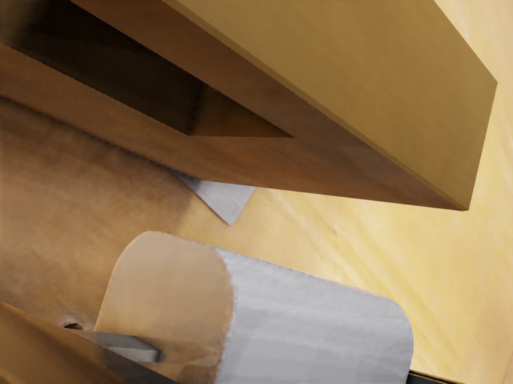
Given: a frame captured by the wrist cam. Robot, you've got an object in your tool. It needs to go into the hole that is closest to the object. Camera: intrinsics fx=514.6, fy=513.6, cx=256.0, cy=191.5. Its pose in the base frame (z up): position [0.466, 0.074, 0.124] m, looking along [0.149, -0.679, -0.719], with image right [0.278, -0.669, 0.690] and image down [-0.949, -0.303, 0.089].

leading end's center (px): [283, 266]
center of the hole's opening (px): [135, 82]
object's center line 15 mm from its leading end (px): [257, 362]
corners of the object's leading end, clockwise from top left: [139, 225], [229, 249], [405, 300], [314, 275]
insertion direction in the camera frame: [0.28, -0.95, 0.15]
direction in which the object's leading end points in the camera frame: [0.27, -0.95, 0.13]
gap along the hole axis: 19 mm
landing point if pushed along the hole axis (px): [315, 150]
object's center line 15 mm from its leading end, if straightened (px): [256, 362]

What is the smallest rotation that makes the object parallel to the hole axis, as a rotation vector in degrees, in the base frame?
[0, 0, -1]

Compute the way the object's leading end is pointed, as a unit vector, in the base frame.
[1.00, 0.02, 0.00]

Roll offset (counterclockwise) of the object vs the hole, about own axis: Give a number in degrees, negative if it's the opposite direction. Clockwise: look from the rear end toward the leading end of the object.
0.7

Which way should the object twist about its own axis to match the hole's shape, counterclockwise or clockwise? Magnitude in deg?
clockwise, 0.7°

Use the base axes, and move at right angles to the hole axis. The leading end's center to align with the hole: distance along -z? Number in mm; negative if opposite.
14

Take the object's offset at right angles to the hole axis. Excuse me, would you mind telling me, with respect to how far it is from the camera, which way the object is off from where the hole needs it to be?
Too far from the camera

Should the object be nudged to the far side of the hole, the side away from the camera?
No

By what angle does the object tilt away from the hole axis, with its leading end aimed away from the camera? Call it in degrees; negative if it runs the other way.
-1.0

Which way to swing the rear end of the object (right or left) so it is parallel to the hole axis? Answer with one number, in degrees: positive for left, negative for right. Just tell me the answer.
0.8

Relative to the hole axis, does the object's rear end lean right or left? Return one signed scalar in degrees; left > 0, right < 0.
-0.8

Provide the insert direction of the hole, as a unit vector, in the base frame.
[1.00, 0.00, 0.00]
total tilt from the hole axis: 1.2°
